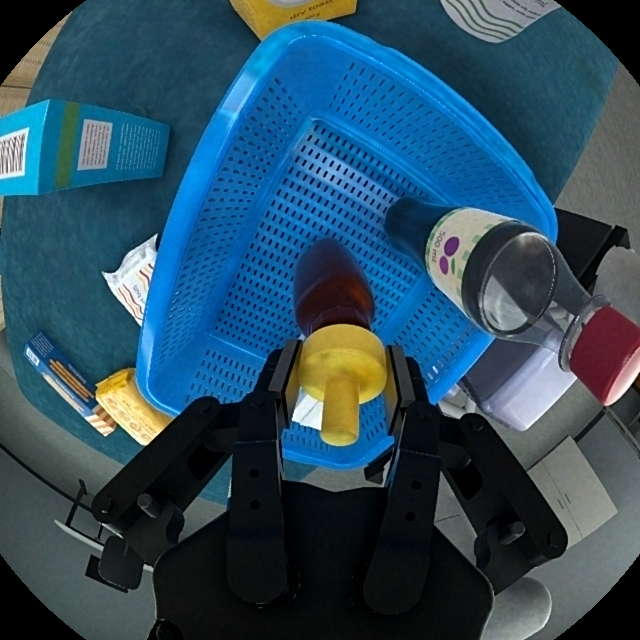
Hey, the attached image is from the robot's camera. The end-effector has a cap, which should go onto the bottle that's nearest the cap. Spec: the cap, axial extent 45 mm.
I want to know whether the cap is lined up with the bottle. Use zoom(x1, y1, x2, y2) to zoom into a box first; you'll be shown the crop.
zoom(280, 290, 480, 490)
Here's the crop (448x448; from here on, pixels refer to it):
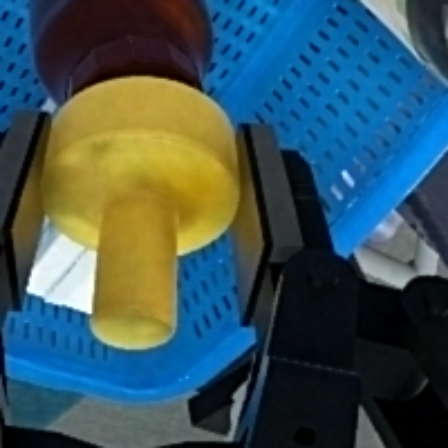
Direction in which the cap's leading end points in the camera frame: [0.09, -0.62, 0.78]
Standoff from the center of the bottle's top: 14.9 mm

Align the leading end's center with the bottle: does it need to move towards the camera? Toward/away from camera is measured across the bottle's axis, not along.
No

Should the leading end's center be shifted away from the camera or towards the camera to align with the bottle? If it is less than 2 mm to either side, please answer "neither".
Away
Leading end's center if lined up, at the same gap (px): (146, 156)
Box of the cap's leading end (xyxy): [49, 75, 235, 205]
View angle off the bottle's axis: 35 deg
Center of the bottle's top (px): (138, 118)
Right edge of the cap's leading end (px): (235, 139)
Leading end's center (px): (142, 147)

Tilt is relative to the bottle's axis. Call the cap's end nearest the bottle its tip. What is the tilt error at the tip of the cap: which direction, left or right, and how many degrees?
Right, 10°

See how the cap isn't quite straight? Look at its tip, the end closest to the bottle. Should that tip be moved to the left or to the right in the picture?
Left
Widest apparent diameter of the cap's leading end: 186 px
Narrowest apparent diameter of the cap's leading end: 129 px

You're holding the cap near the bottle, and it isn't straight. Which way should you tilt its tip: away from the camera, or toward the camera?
away

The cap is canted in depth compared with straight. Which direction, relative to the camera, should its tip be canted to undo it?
Away from the camera
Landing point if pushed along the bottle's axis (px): (134, 110)
